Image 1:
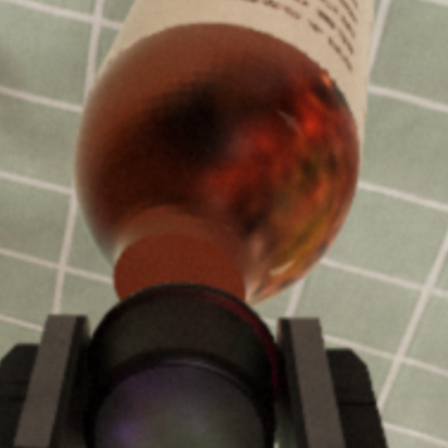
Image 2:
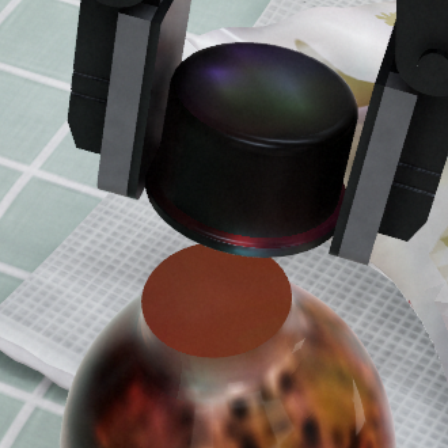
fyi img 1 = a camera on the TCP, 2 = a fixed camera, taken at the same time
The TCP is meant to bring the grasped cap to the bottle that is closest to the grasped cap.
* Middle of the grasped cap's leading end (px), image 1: (183, 367)
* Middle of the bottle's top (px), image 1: (178, 287)
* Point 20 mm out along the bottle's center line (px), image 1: (158, 358)
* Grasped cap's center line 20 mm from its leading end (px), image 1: (178, 435)
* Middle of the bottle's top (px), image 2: (216, 297)
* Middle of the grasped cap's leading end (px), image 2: (245, 194)
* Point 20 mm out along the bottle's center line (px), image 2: (210, 220)
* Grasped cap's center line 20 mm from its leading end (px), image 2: (265, 94)
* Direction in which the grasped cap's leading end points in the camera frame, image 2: [-0.17, 0.81, 0.57]
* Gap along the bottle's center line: 24.5 mm
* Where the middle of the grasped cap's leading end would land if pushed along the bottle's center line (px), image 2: (251, 289)
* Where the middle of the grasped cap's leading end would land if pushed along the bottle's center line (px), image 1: (206, 278)

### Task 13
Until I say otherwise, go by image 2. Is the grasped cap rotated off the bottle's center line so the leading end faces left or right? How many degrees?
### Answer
Left, 12°

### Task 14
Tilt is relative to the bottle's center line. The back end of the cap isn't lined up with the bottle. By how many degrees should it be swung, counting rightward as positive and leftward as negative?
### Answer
-12°

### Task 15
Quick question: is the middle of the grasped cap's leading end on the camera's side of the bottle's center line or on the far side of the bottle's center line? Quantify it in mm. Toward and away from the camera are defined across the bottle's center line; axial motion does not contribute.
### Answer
Far side, 1.3 mm

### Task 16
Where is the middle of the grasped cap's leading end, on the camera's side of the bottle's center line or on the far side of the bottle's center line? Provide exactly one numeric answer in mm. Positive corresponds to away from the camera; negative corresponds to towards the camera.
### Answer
1.3

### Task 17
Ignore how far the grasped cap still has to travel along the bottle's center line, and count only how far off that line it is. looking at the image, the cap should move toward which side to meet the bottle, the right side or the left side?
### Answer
the left side

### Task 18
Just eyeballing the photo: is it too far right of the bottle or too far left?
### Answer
It's too far right.

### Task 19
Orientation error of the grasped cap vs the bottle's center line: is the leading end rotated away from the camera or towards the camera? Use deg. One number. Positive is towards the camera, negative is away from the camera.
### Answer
10

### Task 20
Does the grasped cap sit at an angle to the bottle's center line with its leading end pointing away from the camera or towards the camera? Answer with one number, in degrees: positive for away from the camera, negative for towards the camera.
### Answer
-10

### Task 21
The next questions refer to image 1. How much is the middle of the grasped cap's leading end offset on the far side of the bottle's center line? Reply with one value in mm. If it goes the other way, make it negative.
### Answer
-4.2

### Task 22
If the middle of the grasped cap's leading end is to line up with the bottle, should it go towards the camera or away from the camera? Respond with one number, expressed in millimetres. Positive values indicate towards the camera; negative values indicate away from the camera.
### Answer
-4.2

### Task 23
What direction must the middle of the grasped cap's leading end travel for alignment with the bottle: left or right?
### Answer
Left

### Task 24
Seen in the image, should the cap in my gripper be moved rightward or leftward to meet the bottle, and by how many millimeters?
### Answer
Leftward, 4.6 mm
